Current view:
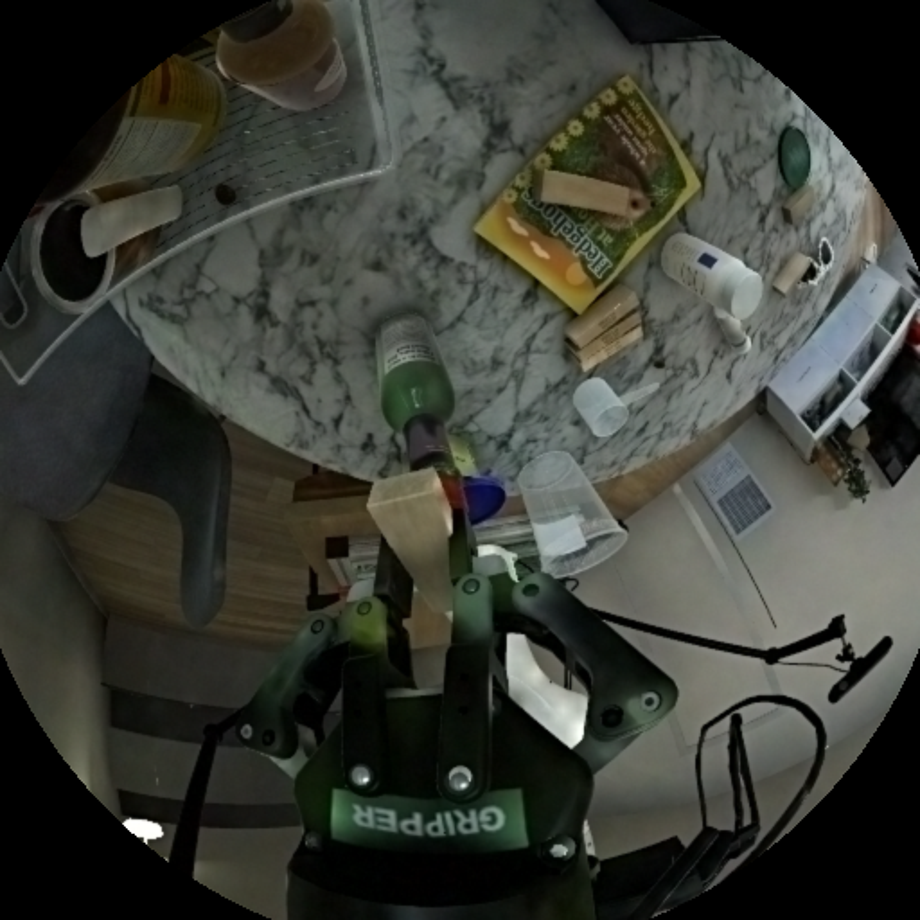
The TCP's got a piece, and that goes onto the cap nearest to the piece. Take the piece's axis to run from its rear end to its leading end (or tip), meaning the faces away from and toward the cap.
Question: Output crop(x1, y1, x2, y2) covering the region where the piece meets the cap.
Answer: crop(310, 450, 520, 660)
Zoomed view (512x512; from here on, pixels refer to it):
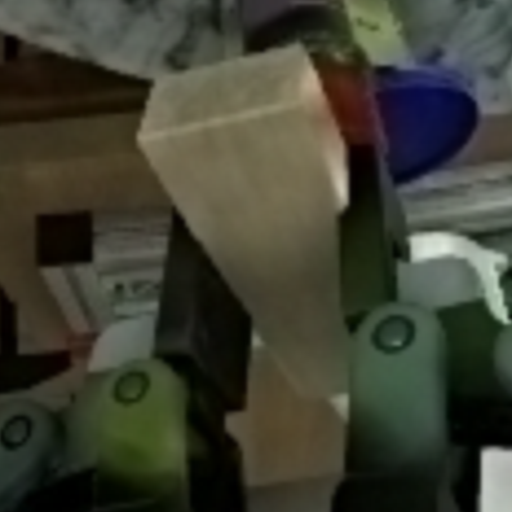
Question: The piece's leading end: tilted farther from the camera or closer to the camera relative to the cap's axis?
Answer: farther
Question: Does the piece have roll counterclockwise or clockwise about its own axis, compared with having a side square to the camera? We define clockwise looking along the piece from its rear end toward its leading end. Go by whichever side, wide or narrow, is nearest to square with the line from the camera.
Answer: counterclockwise
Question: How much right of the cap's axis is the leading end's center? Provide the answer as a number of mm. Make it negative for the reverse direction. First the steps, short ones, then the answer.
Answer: Leading end at (302, 217), cap at (330, 164)
Gap along the axis ≈ 12.5 mm
Pushed straight on, it lands at (290, 160)
Its miss has a component of 38.1 px left
Scale that way ≈ 5.25 px/mm
Offset = 38.1 / 5.25 = 7.3 mm
Answer: -7.3
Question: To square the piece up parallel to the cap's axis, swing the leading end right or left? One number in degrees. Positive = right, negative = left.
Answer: -9
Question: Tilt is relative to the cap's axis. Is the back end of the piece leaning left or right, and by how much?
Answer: Left, 9°
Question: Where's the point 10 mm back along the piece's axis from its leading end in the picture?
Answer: (302, 259)
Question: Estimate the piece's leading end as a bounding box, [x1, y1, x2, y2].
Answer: [152, 37, 418, 341]
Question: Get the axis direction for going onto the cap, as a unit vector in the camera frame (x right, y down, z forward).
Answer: [-0.23, -0.74, 0.64]
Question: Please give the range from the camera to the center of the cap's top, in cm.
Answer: 16.3 cm
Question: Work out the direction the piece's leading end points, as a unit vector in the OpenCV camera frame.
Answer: [-0.04, -0.55, 0.83]
